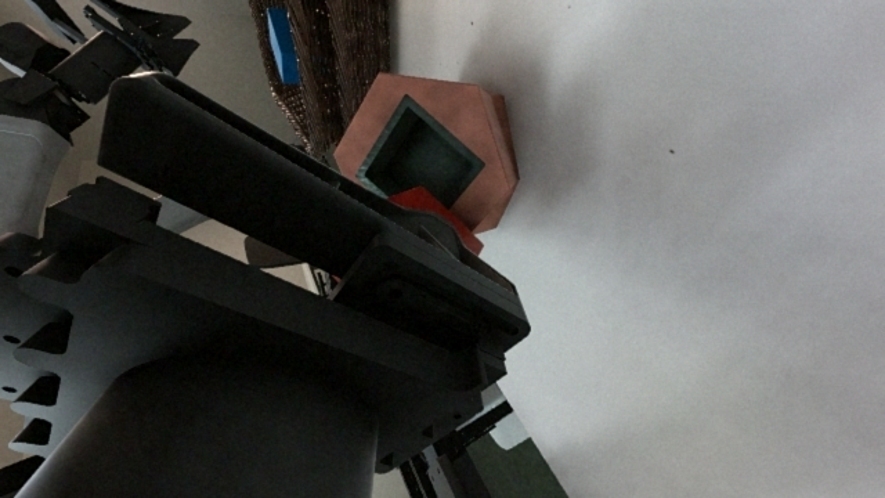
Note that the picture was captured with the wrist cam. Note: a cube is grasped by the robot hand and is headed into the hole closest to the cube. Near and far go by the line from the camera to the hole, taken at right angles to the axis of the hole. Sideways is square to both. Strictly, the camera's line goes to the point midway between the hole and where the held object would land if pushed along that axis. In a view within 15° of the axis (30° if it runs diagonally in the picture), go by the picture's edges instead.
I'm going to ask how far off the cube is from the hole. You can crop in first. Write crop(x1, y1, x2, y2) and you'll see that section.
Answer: crop(230, 70, 610, 450)
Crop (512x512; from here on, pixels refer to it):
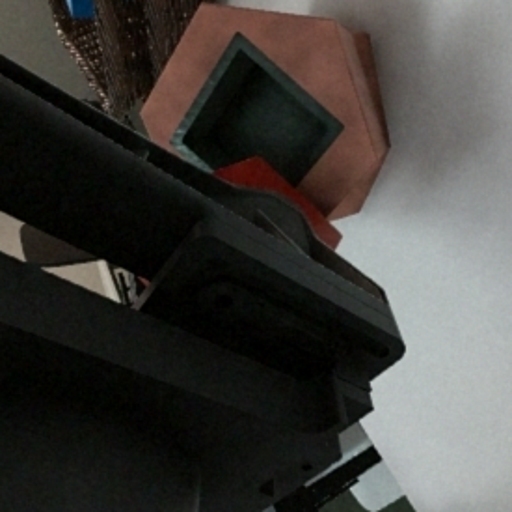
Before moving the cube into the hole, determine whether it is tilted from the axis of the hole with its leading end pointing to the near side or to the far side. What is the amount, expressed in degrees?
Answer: Near side, 0.4 degrees
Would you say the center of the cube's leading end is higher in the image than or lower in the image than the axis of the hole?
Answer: Lower
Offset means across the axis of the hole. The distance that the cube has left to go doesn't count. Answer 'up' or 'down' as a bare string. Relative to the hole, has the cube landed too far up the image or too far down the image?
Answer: down
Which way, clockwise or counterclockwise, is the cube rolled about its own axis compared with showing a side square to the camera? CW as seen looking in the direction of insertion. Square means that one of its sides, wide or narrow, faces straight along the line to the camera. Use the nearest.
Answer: Counterclockwise
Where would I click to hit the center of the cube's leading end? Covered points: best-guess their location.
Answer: [266, 234]
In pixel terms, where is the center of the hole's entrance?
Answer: [250, 135]
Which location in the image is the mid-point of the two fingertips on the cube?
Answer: [246, 247]
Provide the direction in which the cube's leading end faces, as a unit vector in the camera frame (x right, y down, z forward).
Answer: [0.30, -0.31, 0.90]
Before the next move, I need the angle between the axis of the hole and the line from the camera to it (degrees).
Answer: 22.1 degrees
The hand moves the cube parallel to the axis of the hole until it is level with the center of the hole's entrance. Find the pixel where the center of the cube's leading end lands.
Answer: [273, 227]
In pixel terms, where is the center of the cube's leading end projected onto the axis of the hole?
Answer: [242, 137]
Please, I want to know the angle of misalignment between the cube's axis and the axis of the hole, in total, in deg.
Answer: 0.4 degrees
